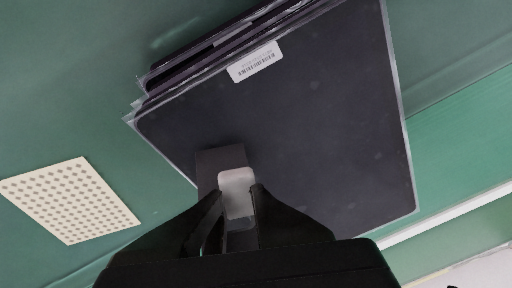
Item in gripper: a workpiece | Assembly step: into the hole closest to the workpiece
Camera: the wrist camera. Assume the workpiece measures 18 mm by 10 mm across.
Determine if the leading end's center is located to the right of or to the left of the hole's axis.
Right
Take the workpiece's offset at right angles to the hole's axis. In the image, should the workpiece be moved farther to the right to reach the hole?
No
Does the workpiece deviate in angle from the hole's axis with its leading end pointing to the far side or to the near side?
Near side
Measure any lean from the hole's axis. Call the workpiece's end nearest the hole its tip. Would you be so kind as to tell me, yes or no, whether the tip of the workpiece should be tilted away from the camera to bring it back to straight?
Yes
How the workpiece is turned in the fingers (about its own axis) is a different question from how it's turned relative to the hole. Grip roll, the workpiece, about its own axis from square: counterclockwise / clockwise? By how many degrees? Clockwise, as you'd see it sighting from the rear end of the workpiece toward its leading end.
7° counterclockwise
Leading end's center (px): (242, 213)
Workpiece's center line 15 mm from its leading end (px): (238, 190)
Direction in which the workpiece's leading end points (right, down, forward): [0.11, 0.90, 0.43]
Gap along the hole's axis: 2.3 mm
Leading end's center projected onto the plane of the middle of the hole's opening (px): (242, 215)
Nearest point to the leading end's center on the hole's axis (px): (229, 216)
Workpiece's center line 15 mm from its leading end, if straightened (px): (238, 196)
